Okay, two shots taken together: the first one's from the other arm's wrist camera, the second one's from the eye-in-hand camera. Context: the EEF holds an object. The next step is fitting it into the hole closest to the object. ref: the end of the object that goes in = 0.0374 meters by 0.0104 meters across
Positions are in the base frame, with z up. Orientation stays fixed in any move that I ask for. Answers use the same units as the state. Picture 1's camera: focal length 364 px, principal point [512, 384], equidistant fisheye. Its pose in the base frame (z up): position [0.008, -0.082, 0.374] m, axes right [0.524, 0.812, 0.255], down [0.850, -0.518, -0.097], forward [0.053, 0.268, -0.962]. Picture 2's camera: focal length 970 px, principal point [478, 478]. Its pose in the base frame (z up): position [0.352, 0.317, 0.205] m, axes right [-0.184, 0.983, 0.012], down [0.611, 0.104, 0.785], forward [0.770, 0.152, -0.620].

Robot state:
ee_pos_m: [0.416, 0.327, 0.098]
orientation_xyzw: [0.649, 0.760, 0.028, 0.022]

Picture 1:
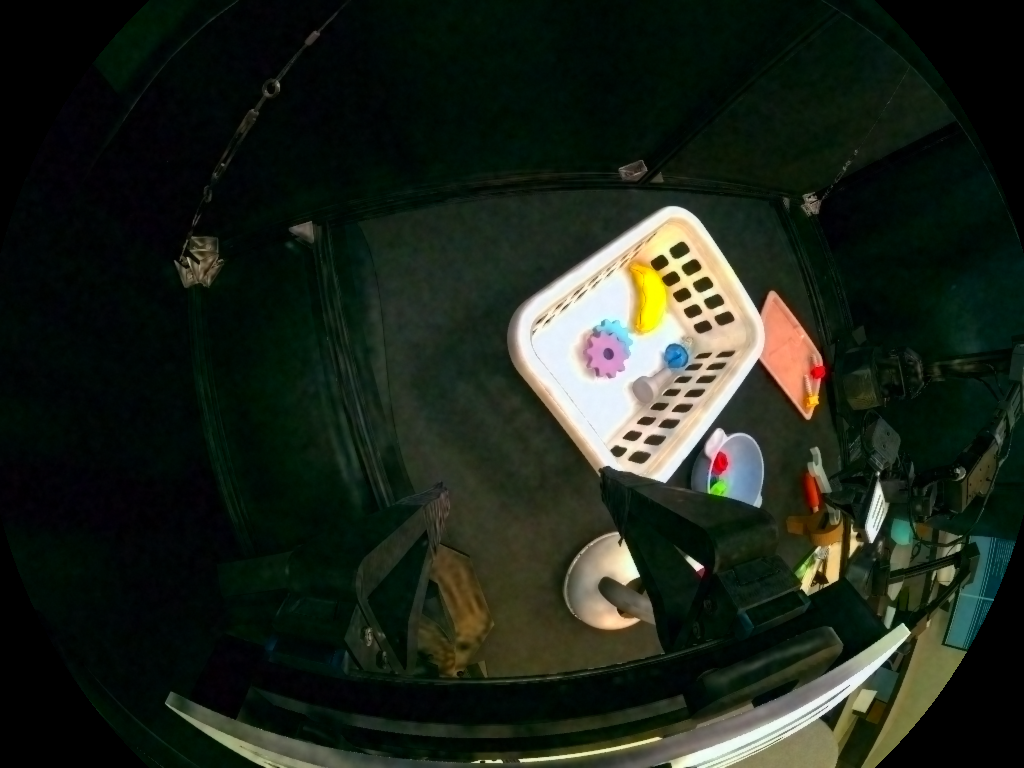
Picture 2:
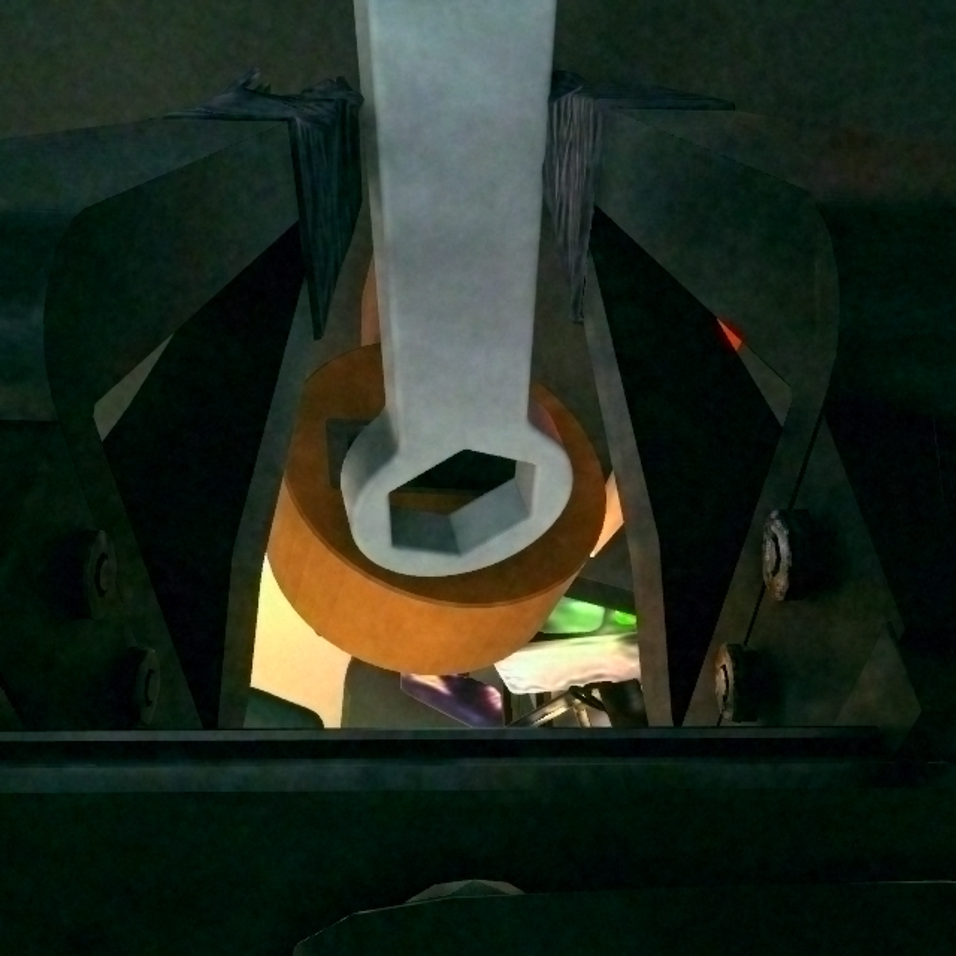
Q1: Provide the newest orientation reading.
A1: [0.649, 0.760, 0.028, 0.022]
